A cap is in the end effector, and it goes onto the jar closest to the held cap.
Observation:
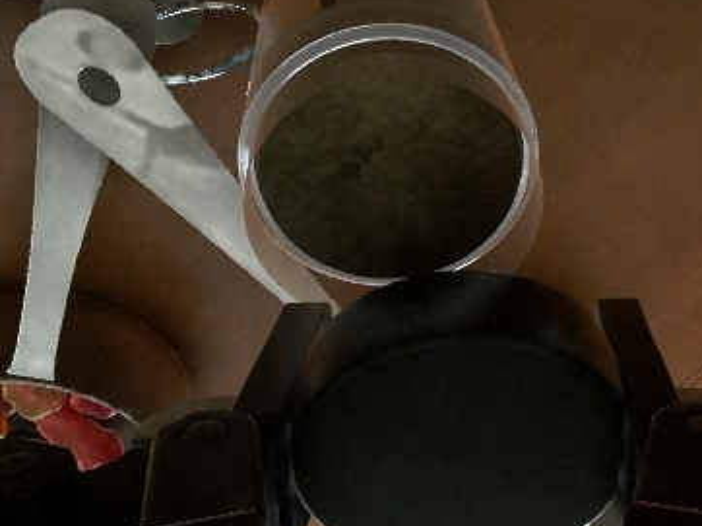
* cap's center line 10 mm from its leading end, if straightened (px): (468, 450)
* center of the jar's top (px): (393, 174)
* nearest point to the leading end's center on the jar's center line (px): (402, 260)
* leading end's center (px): (460, 396)
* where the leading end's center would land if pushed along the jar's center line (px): (444, 303)
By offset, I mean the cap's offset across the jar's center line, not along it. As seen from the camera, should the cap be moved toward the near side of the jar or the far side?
near
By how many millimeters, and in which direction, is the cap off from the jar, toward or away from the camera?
24.8 mm away from the camera
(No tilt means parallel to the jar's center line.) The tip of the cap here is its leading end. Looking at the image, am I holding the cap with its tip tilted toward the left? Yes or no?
No
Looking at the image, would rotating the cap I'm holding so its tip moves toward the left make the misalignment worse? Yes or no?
No
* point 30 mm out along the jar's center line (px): (407, 307)
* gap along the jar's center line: 20.8 mm
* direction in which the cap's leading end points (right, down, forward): [-0.07, -0.57, 0.82]
